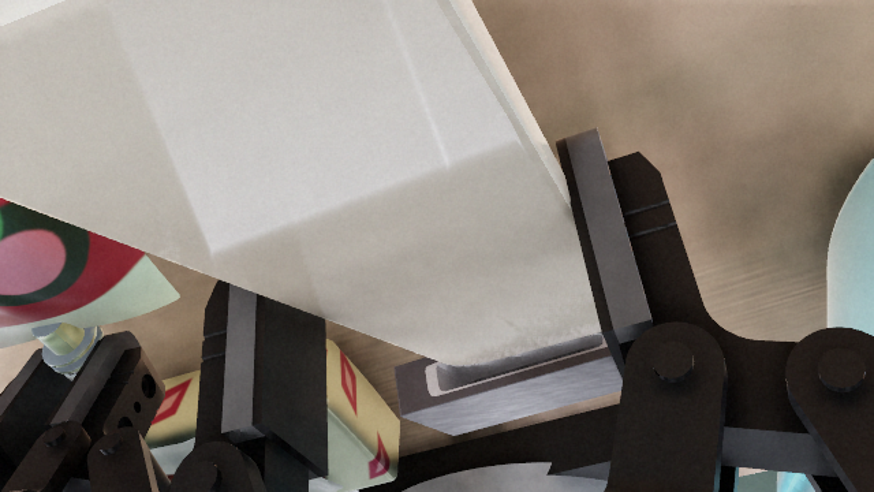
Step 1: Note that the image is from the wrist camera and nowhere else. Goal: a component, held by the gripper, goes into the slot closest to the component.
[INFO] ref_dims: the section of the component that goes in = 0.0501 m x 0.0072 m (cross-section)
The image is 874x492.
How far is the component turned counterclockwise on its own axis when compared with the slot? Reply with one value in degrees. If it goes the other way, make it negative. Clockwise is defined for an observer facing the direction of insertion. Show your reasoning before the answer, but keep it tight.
Across its leading end, its midline runs from [479, 351] to [608, 317]
Matched to the slot, that would run from [478, 351] to [608, 317]
So it's rolled about 0°
Final answer: 0

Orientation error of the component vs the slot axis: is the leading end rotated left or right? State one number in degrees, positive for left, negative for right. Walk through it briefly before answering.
Leading end at [542, 334]
50 mm back along its center line: [500, 304]
If it were straight, that would be at [464, 279]
The difference has a component of 34.2 px right
At about 4.22 px/mm, that's 34.2 / 4.22 = 8.1 mm
Its tail end leans asin(8.1 / 50) = 9° that way, so its leading end points left
Final answer: +9

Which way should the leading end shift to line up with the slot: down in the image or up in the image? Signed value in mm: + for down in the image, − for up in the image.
+0.2

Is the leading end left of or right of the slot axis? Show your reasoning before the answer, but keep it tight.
Leading end at [542, 334], slot at [516, 355]
Gap along the axis ≈ 16.3 mm
Pushed straight in, it lands at [562, 349]
Its miss has a component of 46.5 px right
Scale that way ≈ 3.32 px/mm
Offset = 46.5 / 3.32 = 14.0 mm
Final answer: right

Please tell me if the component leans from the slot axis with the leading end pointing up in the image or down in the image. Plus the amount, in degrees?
up, 8°

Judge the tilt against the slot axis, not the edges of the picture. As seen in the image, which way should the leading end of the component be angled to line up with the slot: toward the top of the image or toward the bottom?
bottom
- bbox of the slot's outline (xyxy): [435, 315, 604, 393]
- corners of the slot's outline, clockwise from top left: [435, 364], [597, 315], [604, 345], [439, 393]
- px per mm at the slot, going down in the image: 3.4
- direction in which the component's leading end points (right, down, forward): [0.29, 0.22, 0.93]
